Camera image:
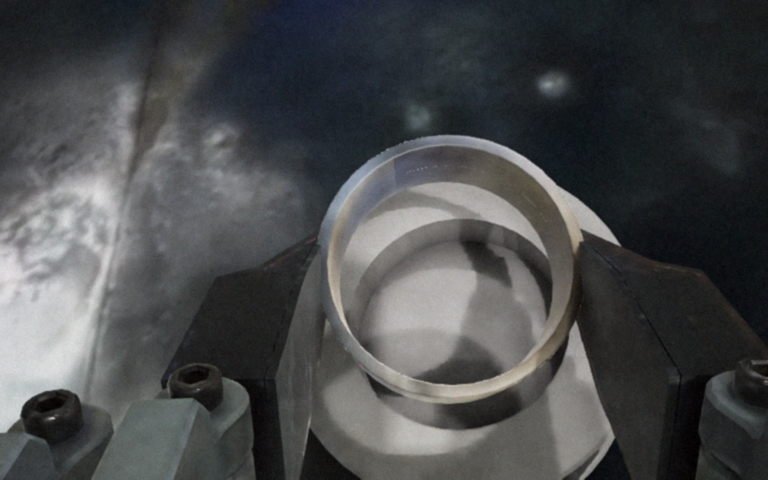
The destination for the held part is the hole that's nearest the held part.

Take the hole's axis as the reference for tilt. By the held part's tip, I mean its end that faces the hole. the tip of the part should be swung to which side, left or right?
right
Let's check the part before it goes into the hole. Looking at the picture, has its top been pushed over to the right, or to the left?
Right
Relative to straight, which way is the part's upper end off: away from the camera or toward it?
Its upper end is off toward the camera.
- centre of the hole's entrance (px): (456, 317)
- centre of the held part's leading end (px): (445, 283)
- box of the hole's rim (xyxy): [348, 218, 570, 430]
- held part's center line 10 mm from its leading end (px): (447, 272)
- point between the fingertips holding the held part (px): (444, 242)
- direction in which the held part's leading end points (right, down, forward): [0.04, 0.25, 0.97]
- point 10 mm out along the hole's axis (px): (450, 301)
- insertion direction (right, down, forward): [0.19, 0.42, 0.89]
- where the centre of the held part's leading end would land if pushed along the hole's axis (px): (455, 315)
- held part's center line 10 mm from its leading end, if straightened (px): (438, 262)
